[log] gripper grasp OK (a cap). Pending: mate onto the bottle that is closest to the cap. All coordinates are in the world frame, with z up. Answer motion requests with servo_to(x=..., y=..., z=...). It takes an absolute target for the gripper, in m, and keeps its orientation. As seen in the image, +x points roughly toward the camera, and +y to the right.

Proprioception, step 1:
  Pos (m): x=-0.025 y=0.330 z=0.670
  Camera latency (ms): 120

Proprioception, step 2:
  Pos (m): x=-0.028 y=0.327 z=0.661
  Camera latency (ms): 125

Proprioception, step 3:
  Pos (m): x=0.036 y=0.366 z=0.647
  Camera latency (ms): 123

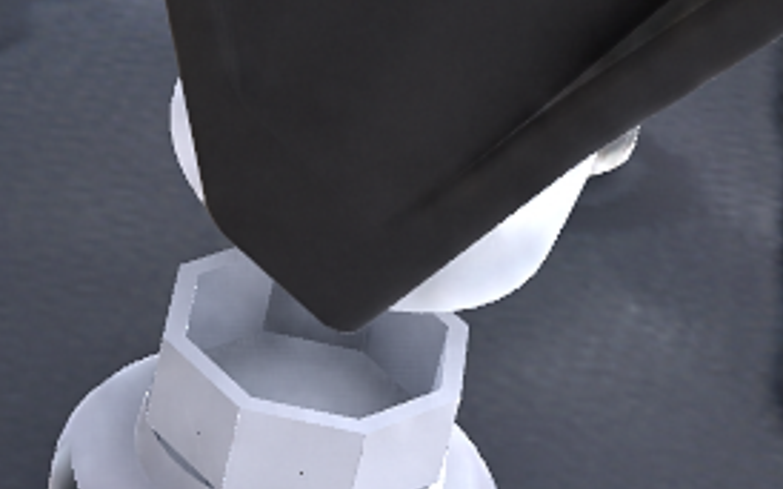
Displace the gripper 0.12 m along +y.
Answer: servo_to(x=0.036, y=0.486, z=0.647)

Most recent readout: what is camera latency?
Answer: 123 ms

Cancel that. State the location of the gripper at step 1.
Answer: x=-0.025 y=0.330 z=0.670

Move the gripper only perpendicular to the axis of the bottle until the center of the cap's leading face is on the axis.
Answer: servo_to(x=0.038, y=0.366, z=0.647)
